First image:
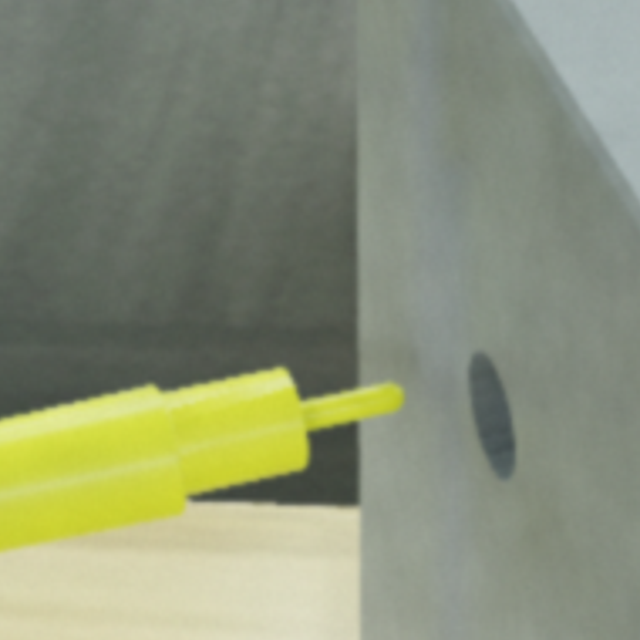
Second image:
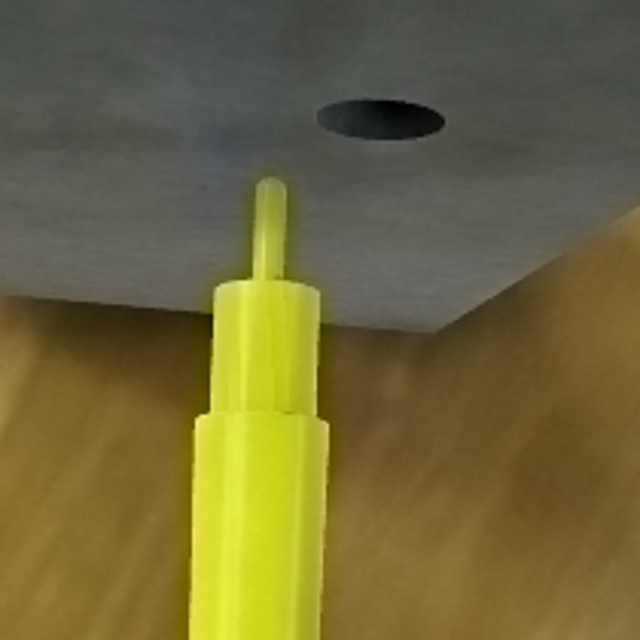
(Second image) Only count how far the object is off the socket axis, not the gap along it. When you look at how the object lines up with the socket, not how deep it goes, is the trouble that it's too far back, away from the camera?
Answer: Yes
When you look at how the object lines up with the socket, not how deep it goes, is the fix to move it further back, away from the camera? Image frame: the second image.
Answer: No
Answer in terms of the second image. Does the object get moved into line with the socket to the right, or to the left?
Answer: right
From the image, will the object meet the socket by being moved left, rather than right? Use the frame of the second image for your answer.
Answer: No
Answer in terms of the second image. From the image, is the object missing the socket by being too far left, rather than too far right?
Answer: Yes
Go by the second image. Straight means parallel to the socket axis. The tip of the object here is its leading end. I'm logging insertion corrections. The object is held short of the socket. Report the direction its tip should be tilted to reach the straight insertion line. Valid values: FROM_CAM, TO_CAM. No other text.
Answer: TO_CAM
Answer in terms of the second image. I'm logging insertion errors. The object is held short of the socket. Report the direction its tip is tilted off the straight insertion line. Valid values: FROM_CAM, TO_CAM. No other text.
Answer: FROM_CAM
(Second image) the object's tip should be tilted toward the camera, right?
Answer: yes
